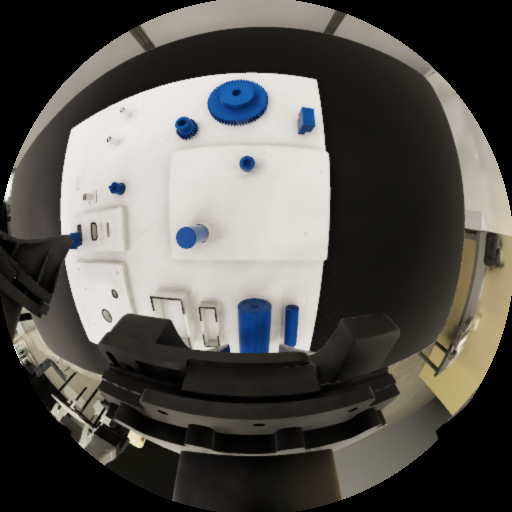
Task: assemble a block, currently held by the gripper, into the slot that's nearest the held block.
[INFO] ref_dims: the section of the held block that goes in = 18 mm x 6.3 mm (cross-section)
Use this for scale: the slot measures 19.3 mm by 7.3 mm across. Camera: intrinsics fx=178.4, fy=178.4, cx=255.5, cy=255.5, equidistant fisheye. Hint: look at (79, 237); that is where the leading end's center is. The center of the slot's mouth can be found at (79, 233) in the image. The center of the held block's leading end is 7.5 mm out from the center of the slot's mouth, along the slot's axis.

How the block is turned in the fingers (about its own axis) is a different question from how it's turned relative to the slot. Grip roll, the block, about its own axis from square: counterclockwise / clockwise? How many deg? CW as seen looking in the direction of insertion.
Hard to tell from this view: somewhere between 15 degrees clockwise and 19 degrees counterclockwise. I'd look again from closer, or from another side.

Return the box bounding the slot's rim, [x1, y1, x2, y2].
[77, 226, 81, 240]

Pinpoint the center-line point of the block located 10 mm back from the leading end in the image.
(74, 240)

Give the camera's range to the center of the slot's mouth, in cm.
28.6 cm

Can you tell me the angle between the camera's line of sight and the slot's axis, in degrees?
56 degrees

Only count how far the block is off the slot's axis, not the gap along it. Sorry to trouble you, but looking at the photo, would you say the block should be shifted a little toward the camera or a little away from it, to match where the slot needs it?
away

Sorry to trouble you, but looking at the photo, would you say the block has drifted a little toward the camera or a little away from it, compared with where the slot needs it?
toward

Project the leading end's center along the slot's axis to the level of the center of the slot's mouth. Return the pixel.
(83, 237)

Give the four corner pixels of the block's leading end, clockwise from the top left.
(77, 231), (80, 231), (82, 244), (79, 244)

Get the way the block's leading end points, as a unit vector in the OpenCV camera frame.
[0.00, -0.39, 0.92]

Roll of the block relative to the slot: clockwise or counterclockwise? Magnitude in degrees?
Can't tell exactly from this view: somewhere between 37 degrees clockwise and 3 degrees clockwise. A closer look or another angle would help.
